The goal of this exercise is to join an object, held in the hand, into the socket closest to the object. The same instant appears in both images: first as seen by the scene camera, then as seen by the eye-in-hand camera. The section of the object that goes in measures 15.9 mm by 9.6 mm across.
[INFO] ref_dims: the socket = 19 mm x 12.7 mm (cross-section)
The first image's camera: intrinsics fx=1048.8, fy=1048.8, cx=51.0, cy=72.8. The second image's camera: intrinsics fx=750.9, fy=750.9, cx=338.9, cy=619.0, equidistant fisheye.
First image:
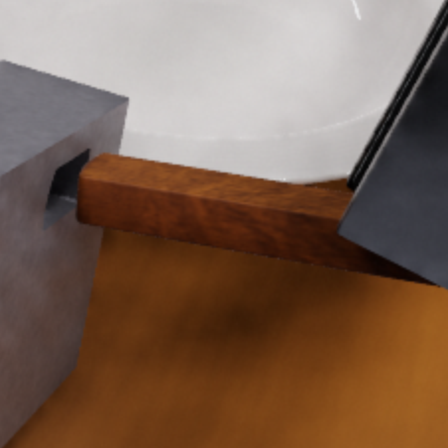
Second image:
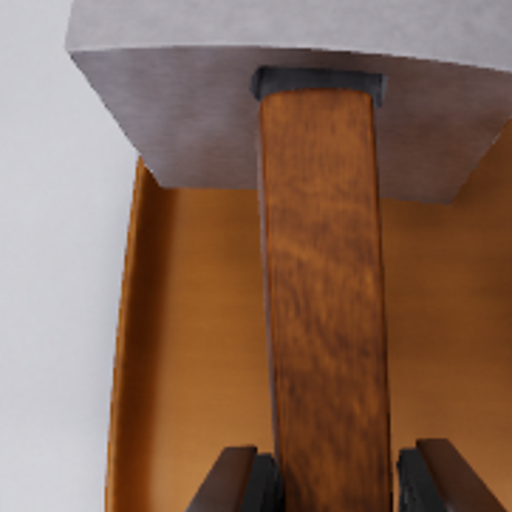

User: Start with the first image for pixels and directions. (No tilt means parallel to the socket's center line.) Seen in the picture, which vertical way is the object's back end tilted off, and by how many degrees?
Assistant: Up, 9°

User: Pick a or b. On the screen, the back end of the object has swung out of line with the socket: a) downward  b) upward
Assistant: b

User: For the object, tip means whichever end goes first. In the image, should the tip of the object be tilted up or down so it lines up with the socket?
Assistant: up

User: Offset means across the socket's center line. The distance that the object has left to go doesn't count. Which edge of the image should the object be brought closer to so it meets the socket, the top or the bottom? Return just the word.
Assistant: bottom

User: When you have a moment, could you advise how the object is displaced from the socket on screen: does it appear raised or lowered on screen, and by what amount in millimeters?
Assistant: Raised, 1.6 mm

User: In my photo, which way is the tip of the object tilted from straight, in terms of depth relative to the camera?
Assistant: Toward the camera

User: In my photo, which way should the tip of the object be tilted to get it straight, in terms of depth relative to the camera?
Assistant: Away from the camera

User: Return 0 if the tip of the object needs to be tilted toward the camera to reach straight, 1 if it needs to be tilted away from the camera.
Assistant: 1

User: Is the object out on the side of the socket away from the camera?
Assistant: No

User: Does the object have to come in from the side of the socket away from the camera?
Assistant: No
